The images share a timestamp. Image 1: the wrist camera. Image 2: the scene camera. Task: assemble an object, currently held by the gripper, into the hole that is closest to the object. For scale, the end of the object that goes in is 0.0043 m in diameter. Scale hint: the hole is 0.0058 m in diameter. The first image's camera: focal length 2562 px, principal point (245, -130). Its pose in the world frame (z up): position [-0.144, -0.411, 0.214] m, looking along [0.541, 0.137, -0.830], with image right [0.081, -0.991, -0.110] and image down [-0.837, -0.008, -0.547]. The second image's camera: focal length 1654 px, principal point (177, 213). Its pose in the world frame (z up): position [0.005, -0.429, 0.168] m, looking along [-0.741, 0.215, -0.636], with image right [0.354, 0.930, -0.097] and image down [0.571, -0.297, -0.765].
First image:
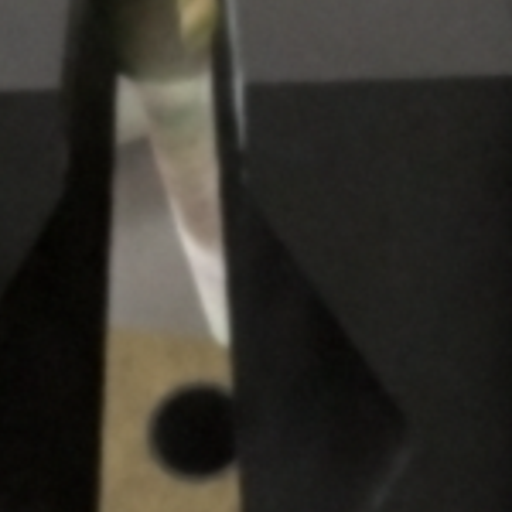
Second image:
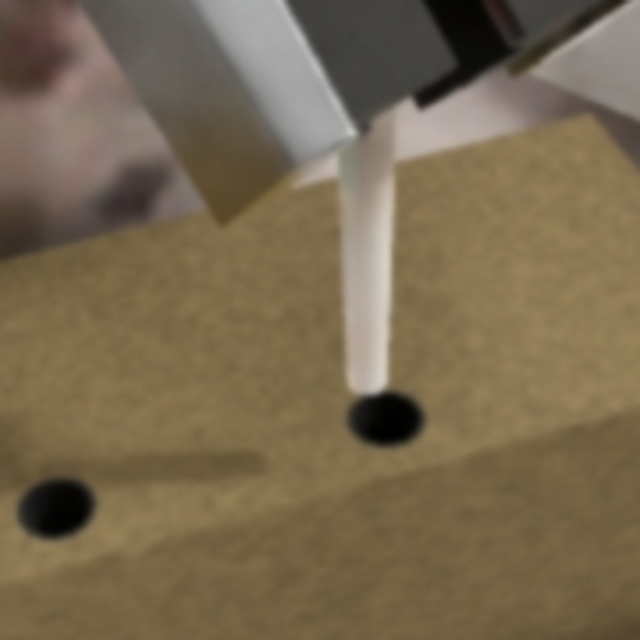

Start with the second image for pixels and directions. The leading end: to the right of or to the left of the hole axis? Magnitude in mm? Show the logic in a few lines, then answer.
Leading end at (367, 380), hole at (385, 418)
Gap along the axis ≈ 9.4 mm
Pushed straight in, it lands at (369, 457)
Its miss has a component of 17.2 px to the left
Scale that way ≈ 11.58 px/mm
Offset = 17.2 / 11.58 = 1.5 mm
Final answer: 1.5 mm left
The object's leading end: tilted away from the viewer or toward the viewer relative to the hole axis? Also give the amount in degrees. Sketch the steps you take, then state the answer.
If it were straight, the object would be seen about 44° from end-on
It's seen about 42° from end-on
Its back end leans 44 - 42 = 2° toward the viewer, so its leading end points away from the viewer
Final answer: 2 deg away
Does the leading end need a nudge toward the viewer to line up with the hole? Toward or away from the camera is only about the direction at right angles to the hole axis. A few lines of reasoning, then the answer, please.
The second image: leading end at (367, 380), hole at (385, 418)
The first image: leading end at (237, 324), hole at (200, 431)
Let g be the gap along the axis, d the offset away from the second image's camera, and s the offset to the right in the second image
s ≈ -1.5 mm
In the second image it looks 3.1 mm out along the axis: 0.68 g + 0.73 d + 0.01 s = 3.1
In the first image it looks 5.3 mm out along the axis: 0.38 g - 0.62 d + 0.69 s = 5.3
Solving: g = 9.4 mm, d = -4.5 mm
Final answer: no
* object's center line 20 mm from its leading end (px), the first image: (200, 165)
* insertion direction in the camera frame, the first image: [0.11, 0.55, 0.83]
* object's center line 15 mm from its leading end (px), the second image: (364, 247)
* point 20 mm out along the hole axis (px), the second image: (381, 247)
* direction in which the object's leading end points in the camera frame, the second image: [0.09, 0.74, 0.66]
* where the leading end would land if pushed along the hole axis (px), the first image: (254, 383)
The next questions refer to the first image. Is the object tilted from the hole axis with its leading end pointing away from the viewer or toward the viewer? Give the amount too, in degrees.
2 deg toward
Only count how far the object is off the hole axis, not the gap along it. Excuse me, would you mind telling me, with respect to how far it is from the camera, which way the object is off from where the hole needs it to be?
Too far from the camera
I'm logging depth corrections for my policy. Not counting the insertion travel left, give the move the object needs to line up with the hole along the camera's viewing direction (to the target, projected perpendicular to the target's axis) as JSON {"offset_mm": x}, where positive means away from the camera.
{"offset_mm": -2.0}
